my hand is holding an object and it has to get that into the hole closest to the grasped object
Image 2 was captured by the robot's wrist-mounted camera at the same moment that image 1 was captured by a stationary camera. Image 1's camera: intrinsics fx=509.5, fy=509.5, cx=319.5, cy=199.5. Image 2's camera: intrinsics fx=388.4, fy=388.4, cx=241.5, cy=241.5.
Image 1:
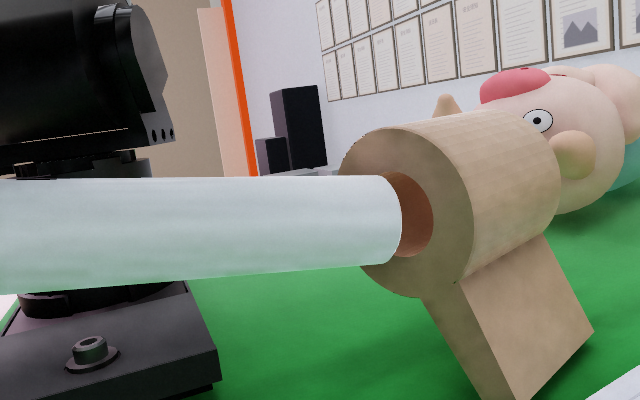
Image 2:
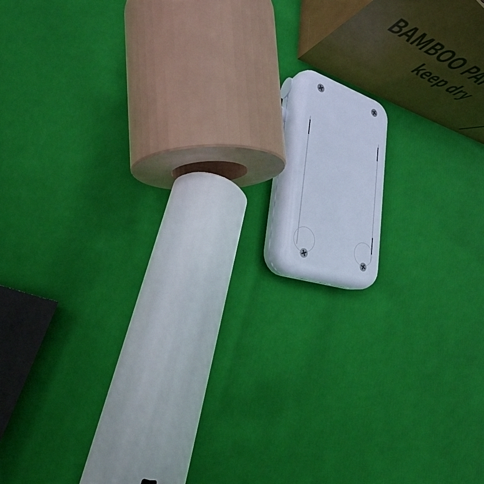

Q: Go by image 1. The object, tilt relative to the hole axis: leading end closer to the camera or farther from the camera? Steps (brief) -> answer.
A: If it were straight, the object would be seen about 43° from end-on
It's seen about 62° from end-on
Its tail end leans 62 - 43 = 19° farther from the camera, so its leading end points closer to the camera
=> Closer

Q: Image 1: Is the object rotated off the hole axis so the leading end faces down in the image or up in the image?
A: Down
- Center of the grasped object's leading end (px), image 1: x=382, y=219
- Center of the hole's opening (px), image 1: x=396, y=214
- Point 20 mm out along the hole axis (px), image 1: x=348, y=232
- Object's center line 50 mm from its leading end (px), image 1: x=198, y=228
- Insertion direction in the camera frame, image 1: [0.72, -0.21, 0.66]
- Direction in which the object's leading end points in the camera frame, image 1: [0.93, -0.03, 0.36]
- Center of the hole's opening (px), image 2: x=209, y=172
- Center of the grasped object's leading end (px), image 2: x=211, y=191
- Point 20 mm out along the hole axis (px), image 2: x=213, y=233
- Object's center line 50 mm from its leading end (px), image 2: x=169, y=344
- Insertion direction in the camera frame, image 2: [-0.07, -0.99, 0.10]
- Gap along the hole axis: 6.2 mm
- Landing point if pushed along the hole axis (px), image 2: x=210, y=172
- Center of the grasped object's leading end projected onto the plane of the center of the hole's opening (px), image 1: x=396, y=214
